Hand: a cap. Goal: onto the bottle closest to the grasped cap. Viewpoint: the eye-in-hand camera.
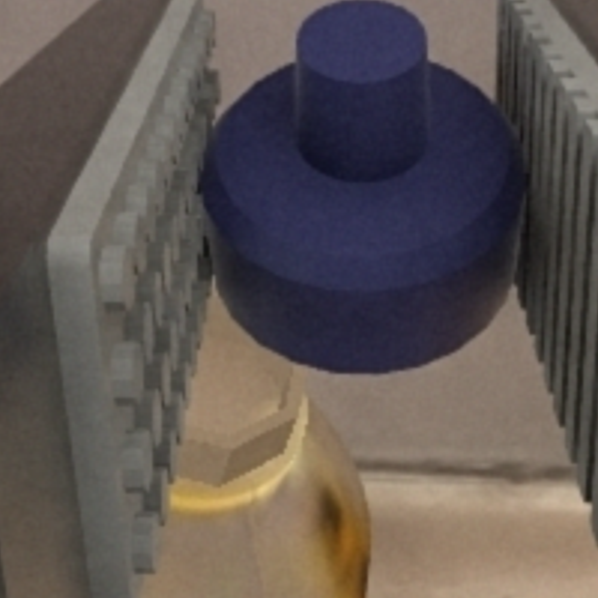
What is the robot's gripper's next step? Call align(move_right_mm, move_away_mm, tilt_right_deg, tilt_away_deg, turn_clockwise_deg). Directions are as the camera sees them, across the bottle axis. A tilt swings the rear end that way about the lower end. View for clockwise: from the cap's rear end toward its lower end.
align(-9.4, 1.4, 15, 4, 0)
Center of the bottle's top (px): [213, 359]
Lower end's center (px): [363, 249]
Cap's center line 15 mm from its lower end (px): [362, 114]
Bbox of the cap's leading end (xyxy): [211, 143, 516, 375]
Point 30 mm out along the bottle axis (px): [278, 138]
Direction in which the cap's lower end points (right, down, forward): [0.01, 0.66, 0.75]
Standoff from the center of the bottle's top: 23 mm
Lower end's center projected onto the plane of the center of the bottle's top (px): [302, 403]
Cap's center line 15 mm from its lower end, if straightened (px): [417, 117]
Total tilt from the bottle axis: 15°
